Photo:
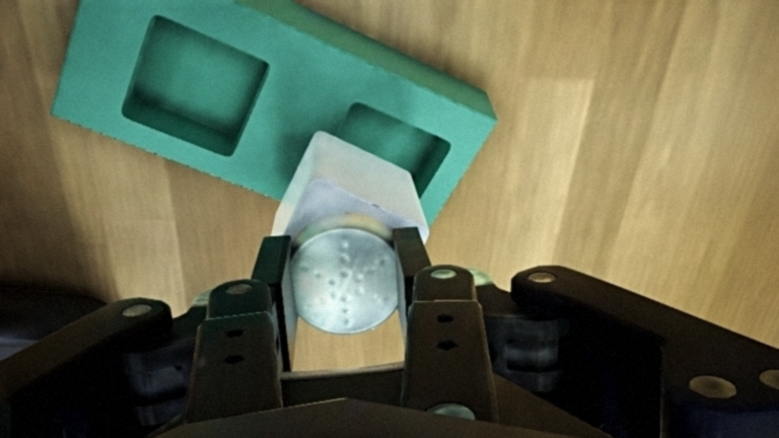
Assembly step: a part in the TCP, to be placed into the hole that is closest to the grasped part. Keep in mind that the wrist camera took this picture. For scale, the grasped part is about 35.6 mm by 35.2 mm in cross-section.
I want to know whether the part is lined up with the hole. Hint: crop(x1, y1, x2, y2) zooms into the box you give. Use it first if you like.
crop(150, 68, 520, 438)
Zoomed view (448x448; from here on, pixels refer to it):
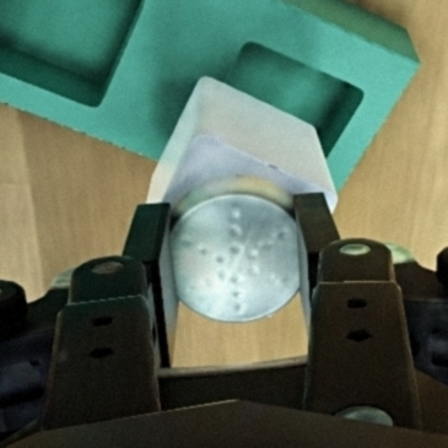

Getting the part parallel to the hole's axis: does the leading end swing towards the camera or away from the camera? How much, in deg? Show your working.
Leading end at (233, 154)
50 mm back along its center line: (235, 229)
If it were straight, that would be at (234, 270)
The difference has a component of 37.6 px towards the camera
At about 3.45 px/mm, that's 37.6 / 3.45 = 10.9 mm
Its back end leans asin(10.9 / 50) = 13° that way, so its leading end points away from the camera
So: 13 degrees towards

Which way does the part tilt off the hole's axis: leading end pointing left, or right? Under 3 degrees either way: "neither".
neither

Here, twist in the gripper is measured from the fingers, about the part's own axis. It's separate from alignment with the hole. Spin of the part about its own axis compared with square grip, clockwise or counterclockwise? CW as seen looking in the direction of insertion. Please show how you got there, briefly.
Across its leading end, its midline runs from (174, 127) to (290, 180)
Square in the fingers, that would run from (169, 158) to (297, 150)
So it's rolled about 30° clockwise
So: Clockwise

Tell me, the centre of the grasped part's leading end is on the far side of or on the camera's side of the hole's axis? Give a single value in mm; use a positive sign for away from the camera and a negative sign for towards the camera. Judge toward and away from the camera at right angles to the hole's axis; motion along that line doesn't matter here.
1.9

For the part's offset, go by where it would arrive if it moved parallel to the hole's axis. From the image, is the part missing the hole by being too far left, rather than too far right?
Yes

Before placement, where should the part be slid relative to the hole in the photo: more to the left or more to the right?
It should be slid more to the right.
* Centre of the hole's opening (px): (278, 119)
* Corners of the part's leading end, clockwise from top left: (201, 71), (319, 126), (262, 231), (148, 181)
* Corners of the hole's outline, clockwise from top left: (245, 38), (368, 91), (306, 190), (190, 146)
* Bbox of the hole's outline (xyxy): [190, 38, 368, 190]
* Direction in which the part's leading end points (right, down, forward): [-0.07, -0.37, 0.93]
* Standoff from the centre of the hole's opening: 15.1 mm
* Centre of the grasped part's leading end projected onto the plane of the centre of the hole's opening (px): (233, 126)
